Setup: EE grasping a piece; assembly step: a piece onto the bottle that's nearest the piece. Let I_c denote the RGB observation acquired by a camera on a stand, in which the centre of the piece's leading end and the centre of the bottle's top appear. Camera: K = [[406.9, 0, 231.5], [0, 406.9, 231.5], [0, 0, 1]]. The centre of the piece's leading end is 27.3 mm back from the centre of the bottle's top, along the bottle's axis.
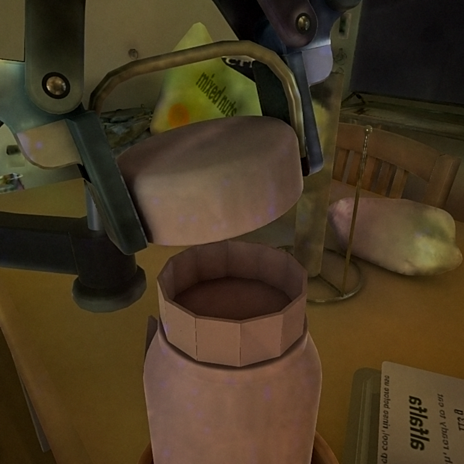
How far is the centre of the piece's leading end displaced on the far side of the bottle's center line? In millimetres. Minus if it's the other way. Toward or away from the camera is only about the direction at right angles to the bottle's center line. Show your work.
Lower end at (213, 198), bottle at (233, 274)
Gap along the axis ≈ 27.3 mm
Pushed straight on, it lands at (214, 268)
Its miss has a component of 6.1 px away from the camera
Scale that way ≈ 1.5 px/mm
Offset = 6.1 / 1.5 = 4.1 mm
Answer: 4.1
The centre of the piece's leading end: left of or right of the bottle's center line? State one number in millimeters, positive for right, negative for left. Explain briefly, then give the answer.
Lower end at (213, 198), bottle at (233, 274)
Gap along the axis ≈ 27.3 mm
Pushed straight on, it lands at (214, 268)
Its miss has a component of 18.7 px left
Scale that way ≈ 2.8 px/mm
Offset = 18.7 / 2.8 = 6.7 mm
Answer: -6.7
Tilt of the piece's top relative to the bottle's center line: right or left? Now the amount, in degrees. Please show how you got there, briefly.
Lower end at (213, 198)
30 mm back along its center line: (191, 107)
If it were straight, that would be at (211, 105)
The difference has a component of 20.3 px left
At about 3.37 px/mm, that's 20.3 / 3.37 = 6.0 mm
Its top leans asin(6.0 / 30) = 12° that way, so its lower end points right
Answer: Left, 12 deg
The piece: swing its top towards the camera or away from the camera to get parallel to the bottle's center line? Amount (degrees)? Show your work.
If it were straight, the piece would be seen about 68° from end-on
It's seen about 67° from end-on
Its top leans 68 - 67 = 1° towards the camera, so its lower end points away from the camera
Answer: Away, 1 deg
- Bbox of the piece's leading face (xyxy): [125, 164, 303, 247]
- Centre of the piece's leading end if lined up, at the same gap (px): (233, 203)
